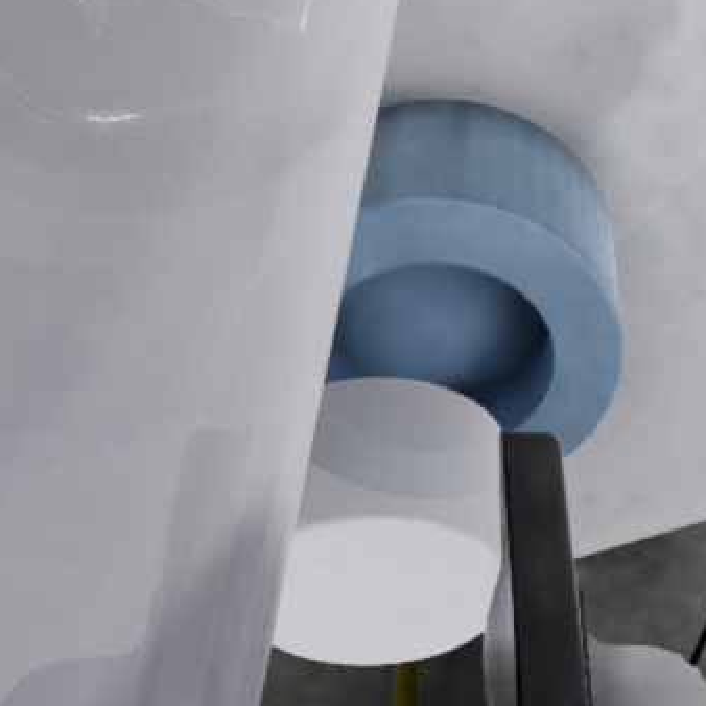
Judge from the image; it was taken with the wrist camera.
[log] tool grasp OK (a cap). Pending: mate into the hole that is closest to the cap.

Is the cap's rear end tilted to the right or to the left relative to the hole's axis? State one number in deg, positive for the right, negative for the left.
4.1
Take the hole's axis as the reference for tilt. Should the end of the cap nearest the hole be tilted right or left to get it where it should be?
right
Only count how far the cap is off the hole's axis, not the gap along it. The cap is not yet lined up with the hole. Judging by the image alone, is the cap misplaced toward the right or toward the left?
Toward the left
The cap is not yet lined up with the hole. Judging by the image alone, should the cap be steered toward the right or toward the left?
Toward the right
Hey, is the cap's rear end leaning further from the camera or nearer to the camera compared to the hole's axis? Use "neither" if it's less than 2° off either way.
further
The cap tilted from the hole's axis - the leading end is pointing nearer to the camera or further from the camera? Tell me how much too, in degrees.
nearer, 11.9°
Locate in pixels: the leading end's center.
(378, 458)
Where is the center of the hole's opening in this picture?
(434, 361)
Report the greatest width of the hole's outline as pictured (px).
242 px
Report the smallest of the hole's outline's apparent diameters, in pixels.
189 px
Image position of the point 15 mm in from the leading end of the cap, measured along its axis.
(374, 575)
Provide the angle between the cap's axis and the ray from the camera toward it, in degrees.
54.4°
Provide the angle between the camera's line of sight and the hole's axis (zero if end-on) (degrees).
38.5°
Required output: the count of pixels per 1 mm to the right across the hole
7.9
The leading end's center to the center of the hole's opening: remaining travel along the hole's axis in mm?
19 mm
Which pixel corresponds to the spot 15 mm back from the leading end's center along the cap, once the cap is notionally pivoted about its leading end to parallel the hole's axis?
(365, 556)
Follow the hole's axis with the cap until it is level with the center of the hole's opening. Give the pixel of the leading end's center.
(392, 356)
